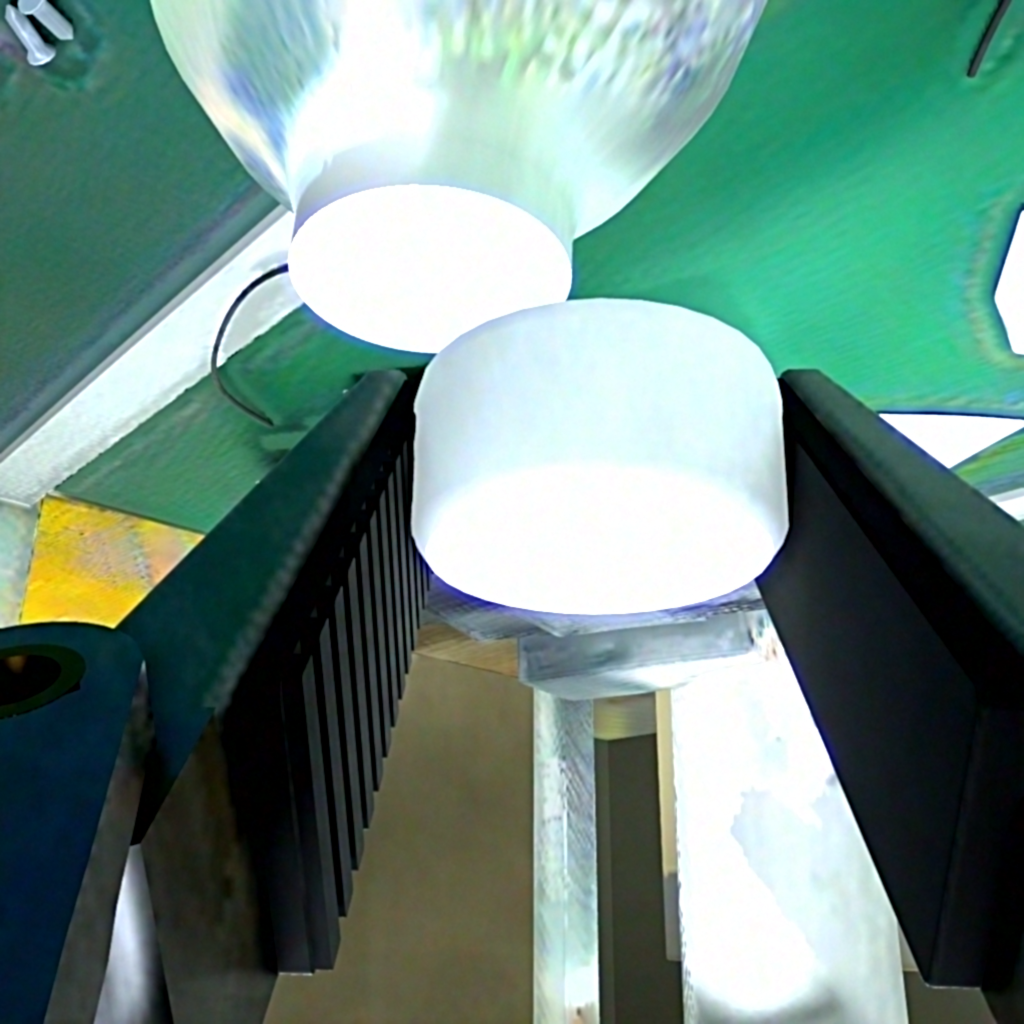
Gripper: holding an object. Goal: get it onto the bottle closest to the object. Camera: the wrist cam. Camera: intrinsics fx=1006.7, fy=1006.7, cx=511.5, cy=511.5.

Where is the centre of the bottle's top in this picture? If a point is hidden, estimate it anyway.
(431,279)
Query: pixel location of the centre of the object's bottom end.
(595,402)
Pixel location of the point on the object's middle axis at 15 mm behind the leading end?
(597,540)
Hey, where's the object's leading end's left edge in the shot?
(416,398)
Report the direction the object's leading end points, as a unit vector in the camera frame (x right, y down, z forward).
[0.02, -0.92, 0.40]
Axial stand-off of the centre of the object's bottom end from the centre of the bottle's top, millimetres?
15.4 mm
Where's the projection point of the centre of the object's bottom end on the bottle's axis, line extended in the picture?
(425,406)
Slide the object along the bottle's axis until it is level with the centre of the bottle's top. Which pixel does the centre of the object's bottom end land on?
(591,273)
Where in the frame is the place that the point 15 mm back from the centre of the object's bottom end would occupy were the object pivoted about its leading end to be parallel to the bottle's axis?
(598,542)
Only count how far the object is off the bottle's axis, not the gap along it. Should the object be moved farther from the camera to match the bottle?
Yes
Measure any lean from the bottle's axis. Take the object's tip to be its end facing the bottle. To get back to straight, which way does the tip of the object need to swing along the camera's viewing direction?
Toward the camera
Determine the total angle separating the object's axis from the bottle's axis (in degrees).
2 degrees
